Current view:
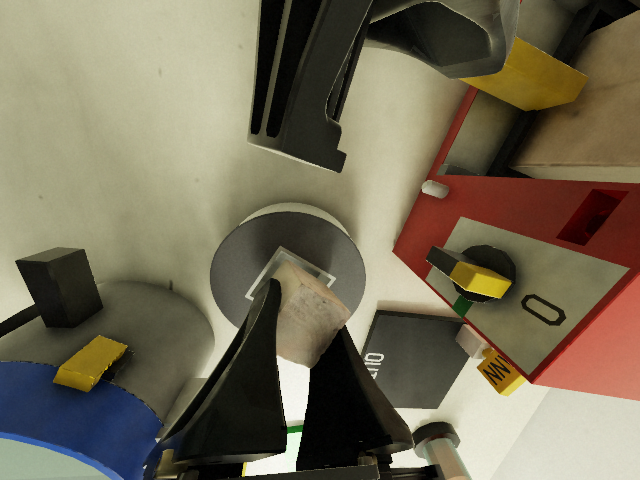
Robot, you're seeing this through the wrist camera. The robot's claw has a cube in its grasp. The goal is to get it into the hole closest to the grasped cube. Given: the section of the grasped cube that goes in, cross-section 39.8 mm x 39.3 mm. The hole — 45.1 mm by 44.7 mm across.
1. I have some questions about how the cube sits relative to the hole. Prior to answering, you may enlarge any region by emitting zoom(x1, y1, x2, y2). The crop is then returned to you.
zoom(210, 220, 370, 380)
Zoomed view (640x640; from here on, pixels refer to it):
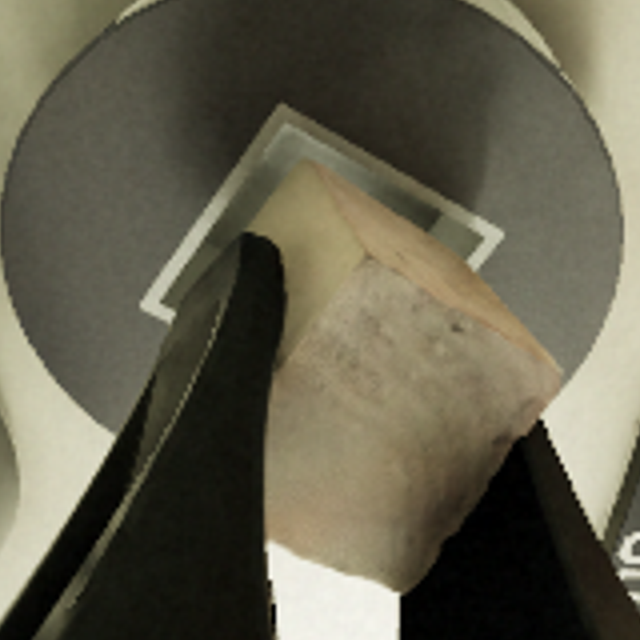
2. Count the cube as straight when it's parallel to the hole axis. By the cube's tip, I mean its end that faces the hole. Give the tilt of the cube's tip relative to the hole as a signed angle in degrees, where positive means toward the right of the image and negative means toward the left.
-15°
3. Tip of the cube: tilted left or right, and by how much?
Left by 15°
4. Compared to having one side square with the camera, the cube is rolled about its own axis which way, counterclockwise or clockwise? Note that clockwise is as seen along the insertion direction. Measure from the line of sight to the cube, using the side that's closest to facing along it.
counterclockwise
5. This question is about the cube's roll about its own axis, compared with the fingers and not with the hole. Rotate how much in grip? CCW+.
+6°
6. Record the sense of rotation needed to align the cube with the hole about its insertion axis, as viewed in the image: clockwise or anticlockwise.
anticlockwise
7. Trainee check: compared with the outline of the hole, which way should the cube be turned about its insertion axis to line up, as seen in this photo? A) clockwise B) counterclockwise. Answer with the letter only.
B
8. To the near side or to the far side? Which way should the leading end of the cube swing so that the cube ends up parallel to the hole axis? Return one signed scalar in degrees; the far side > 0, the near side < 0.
-10
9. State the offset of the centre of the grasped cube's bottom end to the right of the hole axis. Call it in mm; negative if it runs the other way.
0.1
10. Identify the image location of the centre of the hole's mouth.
(322, 270)
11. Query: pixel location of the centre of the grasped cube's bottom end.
(320, 295)
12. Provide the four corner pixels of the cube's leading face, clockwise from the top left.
(301, 149), (462, 255), (337, 426), (158, 340)
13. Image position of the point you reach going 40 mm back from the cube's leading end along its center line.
(385, 438)
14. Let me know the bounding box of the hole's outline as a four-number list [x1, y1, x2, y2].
[158, 119, 486, 398]
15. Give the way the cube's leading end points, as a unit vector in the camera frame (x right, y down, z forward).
[-0.36, -0.21, 0.91]
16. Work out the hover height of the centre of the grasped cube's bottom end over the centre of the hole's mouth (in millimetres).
8.0 mm
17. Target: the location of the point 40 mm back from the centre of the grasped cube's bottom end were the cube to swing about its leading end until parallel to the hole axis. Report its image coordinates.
(299, 484)
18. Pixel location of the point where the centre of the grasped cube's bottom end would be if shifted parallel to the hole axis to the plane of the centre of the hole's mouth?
(323, 269)
